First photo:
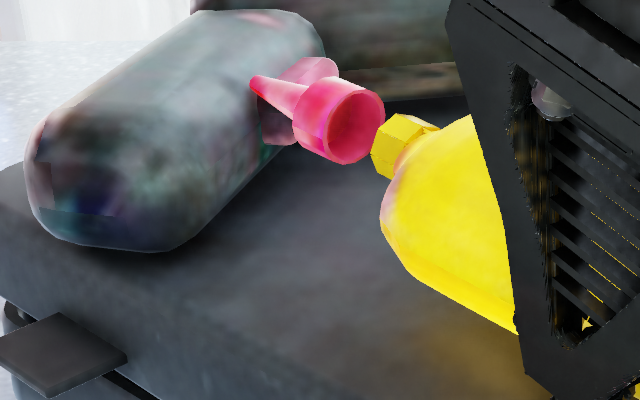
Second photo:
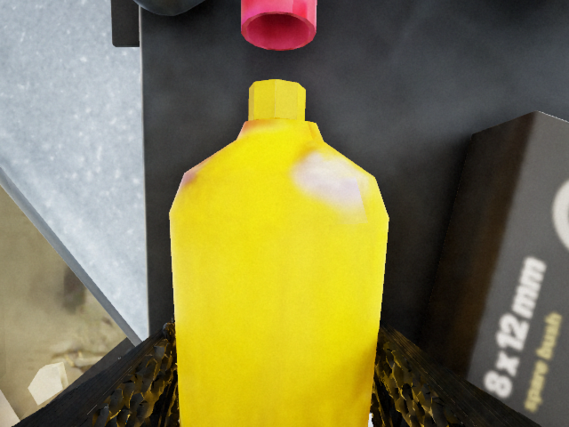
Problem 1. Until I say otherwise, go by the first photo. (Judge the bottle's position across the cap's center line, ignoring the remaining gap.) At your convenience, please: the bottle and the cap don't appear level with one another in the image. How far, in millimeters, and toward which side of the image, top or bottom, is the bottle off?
Toward the top, 0.7 mm
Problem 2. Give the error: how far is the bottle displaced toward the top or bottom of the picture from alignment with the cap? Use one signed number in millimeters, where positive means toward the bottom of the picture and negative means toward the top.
-0.7 mm
